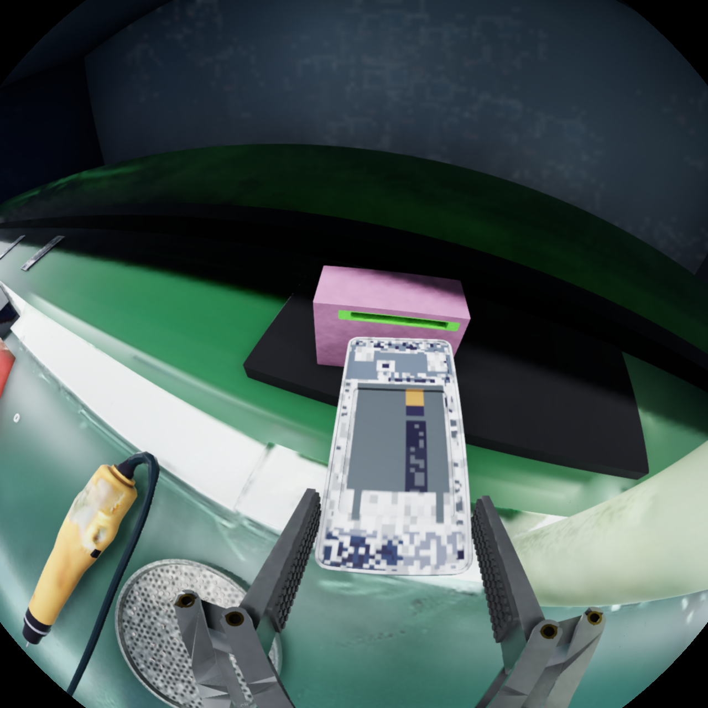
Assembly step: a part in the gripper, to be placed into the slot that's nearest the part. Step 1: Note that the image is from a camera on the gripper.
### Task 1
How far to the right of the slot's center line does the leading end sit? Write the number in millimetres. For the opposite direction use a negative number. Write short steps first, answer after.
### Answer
Leading end at [400, 340], slot at [399, 320]
Gap along the axis ≈ 18.8 mm
Pushed straight in, it lands at [399, 324]
Its miss has a component of 0.3 px to the left
Scale that way ≈ 1.22 px/mm
Offset = 0.3 / 1.22 = 0.2 mm
So: -0.2

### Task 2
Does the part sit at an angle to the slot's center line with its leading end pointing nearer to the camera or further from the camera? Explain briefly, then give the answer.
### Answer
If it were straight, the part would be seen about 47° from end-on
It's seen about 43° from end-on
Its back end leans 47 - 43 = 4° nearer to the camera, so its leading end points further from the camera
So: further

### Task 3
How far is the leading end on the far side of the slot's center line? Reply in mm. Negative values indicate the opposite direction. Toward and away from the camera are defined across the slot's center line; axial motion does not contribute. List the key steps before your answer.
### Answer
Leading end at [400, 340], slot at [399, 320]
Gap along the axis ≈ 18.8 mm
Pushed straight in, it lands at [399, 324]
Its miss has a component of 3.5 px further from the camera
Scale that way ≈ 0.88 px/mm
Offset = 3.5 / 0.88 = 4.0 mm
So: 4.0

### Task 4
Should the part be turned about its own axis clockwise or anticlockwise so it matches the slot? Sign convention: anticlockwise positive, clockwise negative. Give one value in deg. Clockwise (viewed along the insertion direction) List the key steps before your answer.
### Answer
Across its leading end, its midline runs from [354, 339] to [445, 342]
Matched to the slot, that would run from [354, 335] to [444, 346]
So it's rolled about 6° anticlockwise
So: -6

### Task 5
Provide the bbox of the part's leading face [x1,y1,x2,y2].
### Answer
[353, 336, 446, 345]

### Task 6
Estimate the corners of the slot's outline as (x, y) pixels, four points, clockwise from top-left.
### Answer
[350, 312], [448, 322], [446, 329], [350, 319]

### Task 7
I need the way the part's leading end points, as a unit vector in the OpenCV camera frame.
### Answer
[0.10, -0.71, 0.69]

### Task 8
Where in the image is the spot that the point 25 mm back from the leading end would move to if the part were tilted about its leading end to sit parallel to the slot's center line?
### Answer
[400, 366]
